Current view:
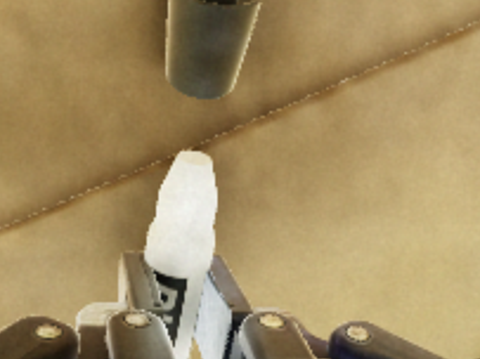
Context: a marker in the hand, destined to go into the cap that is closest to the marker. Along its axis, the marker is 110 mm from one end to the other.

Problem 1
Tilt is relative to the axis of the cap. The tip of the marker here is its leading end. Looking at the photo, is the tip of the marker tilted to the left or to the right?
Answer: To the left.
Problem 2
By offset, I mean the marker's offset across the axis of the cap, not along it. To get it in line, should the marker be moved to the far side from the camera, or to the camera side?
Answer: To the far side from the camera, 2.5 mm.
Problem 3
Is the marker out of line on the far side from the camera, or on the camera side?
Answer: On the camera side, 2.5 mm.
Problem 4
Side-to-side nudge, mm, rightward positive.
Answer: -2.3 mm
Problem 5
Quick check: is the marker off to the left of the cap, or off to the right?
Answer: It's off to the right.
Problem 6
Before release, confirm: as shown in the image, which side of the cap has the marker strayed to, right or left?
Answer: Right
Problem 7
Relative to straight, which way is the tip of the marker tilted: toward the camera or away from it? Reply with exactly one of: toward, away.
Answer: away
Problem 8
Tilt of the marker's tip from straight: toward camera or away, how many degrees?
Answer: Away, 15°
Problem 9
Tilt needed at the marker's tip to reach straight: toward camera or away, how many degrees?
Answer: Toward, 15°
